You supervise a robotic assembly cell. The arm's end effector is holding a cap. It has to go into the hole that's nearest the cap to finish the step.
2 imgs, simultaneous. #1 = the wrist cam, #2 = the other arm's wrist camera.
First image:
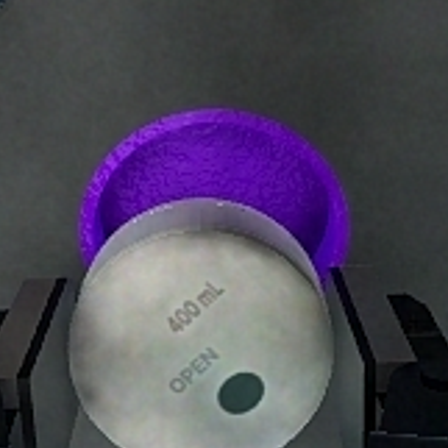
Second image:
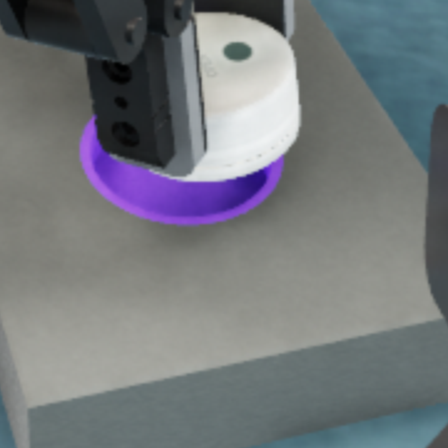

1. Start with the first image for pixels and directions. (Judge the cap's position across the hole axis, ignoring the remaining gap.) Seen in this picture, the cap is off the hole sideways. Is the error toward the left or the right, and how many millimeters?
Toward the left, 2 mm

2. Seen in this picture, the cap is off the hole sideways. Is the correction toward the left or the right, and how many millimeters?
Toward the right, 2 mm

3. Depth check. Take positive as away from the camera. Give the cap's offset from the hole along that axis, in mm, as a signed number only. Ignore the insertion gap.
+7

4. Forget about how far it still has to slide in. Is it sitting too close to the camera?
No

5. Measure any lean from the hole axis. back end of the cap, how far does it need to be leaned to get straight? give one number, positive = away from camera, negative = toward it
+10°

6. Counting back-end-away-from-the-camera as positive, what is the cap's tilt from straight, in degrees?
-10 degrees

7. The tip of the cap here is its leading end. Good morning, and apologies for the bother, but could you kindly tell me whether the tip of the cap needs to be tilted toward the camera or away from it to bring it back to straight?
Toward
